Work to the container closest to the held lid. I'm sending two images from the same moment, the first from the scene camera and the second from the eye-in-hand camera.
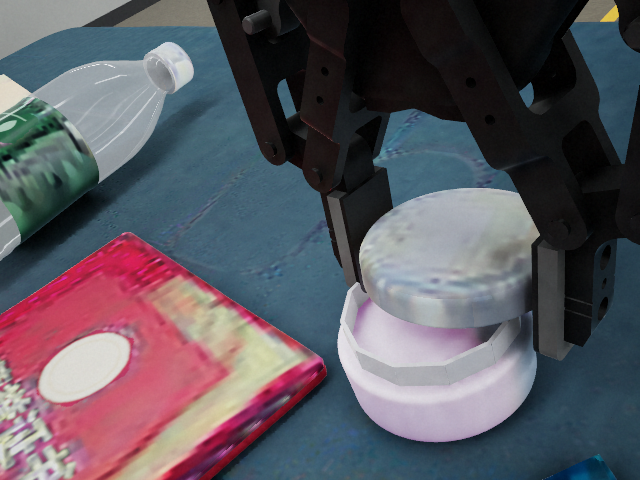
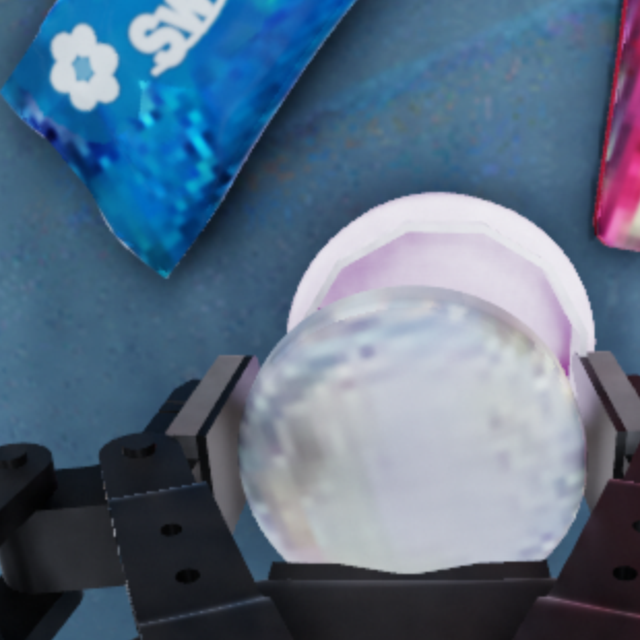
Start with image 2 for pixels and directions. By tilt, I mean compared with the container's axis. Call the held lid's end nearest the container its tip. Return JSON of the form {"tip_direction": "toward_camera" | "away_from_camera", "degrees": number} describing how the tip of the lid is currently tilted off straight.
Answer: {"tip_direction": "toward_camera", "degrees": 6.7}
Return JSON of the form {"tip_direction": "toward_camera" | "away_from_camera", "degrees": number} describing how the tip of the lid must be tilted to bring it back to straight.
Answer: {"tip_direction": "away_from_camera", "degrees": 6.7}
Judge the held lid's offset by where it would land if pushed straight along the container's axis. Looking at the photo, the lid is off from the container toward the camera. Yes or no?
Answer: No
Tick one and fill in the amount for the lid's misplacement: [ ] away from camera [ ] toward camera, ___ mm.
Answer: Away from camera, 12.4 mm
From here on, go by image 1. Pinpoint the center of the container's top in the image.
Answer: [426, 300]
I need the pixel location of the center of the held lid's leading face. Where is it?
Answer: [461, 264]
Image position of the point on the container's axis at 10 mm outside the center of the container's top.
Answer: [420, 275]
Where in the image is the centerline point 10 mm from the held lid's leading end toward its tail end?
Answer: [458, 236]
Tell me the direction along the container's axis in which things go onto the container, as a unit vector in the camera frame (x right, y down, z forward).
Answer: [0.28, 0.78, 0.56]
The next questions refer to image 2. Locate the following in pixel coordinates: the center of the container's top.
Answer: [442, 369]
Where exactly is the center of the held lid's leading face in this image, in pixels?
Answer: [413, 446]
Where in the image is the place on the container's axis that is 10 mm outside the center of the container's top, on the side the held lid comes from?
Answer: [444, 385]
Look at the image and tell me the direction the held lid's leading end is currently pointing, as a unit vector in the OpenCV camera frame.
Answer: [-0.03, -0.22, 0.97]
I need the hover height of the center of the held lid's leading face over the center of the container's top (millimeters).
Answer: 5.5 mm
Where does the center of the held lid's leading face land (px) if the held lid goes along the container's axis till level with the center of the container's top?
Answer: [412, 436]
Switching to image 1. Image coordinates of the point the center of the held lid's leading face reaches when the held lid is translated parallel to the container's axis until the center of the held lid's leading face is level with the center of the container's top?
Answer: [464, 278]
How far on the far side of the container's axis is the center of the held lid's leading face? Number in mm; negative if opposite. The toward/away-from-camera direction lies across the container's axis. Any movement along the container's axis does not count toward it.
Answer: 6.1
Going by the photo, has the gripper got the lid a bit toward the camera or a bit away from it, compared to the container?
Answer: A bit away from the camera, 6.1 mm.
